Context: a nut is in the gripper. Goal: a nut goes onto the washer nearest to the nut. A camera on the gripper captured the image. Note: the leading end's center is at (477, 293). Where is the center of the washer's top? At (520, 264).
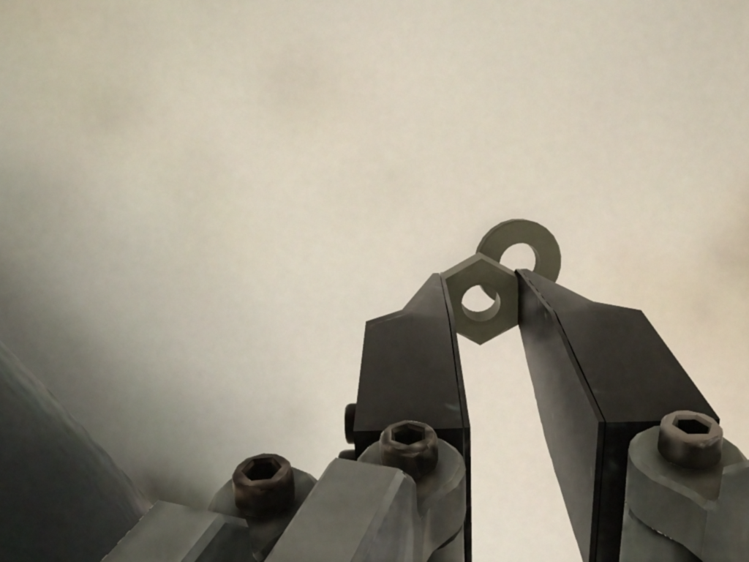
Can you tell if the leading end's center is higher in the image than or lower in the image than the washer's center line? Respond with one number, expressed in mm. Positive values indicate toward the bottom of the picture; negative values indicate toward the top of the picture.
4
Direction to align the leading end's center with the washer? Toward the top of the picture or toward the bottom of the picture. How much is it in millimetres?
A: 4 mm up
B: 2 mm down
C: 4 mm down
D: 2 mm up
A
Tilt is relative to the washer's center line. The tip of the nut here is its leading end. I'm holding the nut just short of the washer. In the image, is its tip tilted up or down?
Up
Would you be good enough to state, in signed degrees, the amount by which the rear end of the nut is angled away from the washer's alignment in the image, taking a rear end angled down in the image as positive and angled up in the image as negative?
+4°
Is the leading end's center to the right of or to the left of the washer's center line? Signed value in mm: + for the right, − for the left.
-11
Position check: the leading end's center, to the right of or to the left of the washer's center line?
left
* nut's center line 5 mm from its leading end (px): (480, 301)
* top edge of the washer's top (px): (521, 219)
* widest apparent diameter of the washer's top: 89 px
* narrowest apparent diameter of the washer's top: 82 px
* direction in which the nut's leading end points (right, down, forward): [0.04, -0.28, 0.96]
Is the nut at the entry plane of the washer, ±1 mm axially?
no
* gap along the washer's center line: 8 mm
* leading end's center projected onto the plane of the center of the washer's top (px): (466, 284)
